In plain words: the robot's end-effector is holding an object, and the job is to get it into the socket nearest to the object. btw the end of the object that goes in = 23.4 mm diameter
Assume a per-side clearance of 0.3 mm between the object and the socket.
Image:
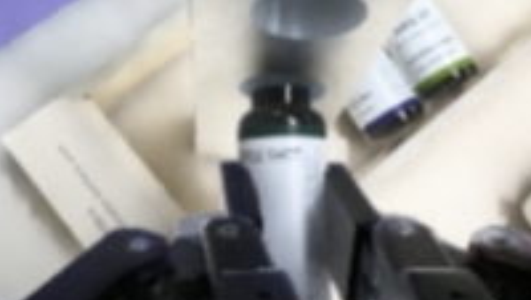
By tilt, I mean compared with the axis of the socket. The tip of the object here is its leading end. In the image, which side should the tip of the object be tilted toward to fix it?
Right
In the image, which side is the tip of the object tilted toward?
Left
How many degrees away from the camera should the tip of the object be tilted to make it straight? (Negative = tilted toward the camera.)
9°
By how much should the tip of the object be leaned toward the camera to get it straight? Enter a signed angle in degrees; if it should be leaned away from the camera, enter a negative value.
-9°
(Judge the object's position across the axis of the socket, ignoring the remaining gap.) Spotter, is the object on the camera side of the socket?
Yes
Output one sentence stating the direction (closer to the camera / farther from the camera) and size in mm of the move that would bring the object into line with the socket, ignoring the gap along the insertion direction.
Move it 3.4 mm farther from the camera.
